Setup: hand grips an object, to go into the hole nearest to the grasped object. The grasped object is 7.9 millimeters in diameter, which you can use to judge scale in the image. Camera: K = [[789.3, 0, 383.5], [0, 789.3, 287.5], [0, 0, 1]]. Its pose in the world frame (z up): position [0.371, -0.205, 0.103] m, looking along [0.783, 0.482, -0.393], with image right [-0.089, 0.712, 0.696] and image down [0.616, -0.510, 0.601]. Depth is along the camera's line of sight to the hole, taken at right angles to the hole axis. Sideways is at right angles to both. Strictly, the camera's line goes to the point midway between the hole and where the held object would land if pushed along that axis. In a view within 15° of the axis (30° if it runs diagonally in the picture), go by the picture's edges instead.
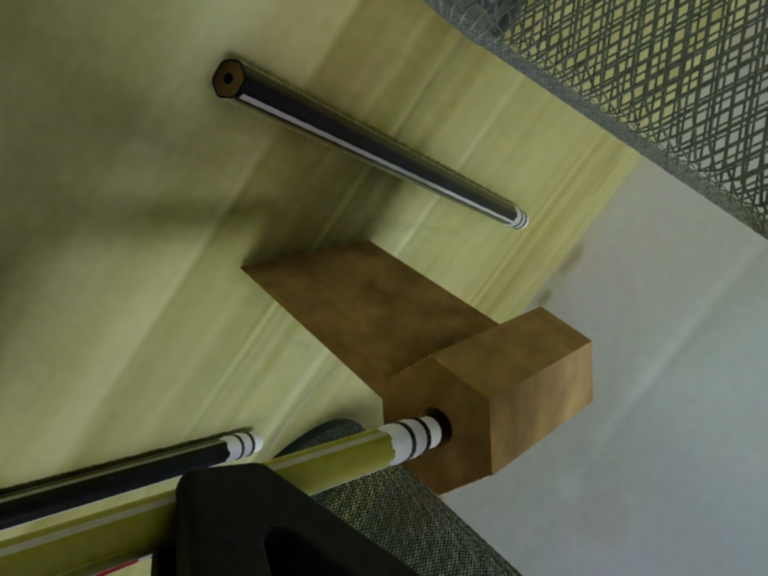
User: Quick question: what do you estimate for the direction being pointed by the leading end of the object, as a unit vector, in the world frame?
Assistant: [0.53, 0.84, 0.09]
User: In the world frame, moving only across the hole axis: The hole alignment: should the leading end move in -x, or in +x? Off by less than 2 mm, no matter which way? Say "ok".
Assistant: ok
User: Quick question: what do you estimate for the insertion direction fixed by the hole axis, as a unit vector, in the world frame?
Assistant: [0.46, 0.89, 0.00]
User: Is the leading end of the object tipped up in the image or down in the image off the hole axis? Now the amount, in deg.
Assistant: down, 6.8°
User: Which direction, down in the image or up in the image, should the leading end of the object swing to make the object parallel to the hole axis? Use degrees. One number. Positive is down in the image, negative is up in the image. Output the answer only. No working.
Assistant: -6.8
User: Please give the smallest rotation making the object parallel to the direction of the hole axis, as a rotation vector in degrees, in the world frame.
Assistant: [-5, 2, 5]
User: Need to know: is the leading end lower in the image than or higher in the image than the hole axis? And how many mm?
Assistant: lower, 0.3 mm
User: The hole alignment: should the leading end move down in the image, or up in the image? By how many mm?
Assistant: up, 0.3 mm
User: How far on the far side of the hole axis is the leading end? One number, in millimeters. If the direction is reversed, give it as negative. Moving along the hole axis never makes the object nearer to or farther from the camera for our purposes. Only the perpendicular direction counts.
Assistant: +1.1
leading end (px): (430, 431)
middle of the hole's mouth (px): (434, 427)
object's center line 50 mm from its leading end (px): (251, 490)
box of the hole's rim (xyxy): [417, 407, 452, 447]
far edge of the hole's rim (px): (420, 435)
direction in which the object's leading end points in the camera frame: [0.61, -0.05, 0.79]
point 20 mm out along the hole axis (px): (377, 460)
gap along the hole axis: 0.7 mm
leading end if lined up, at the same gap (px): (432, 428)
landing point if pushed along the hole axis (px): (431, 430)
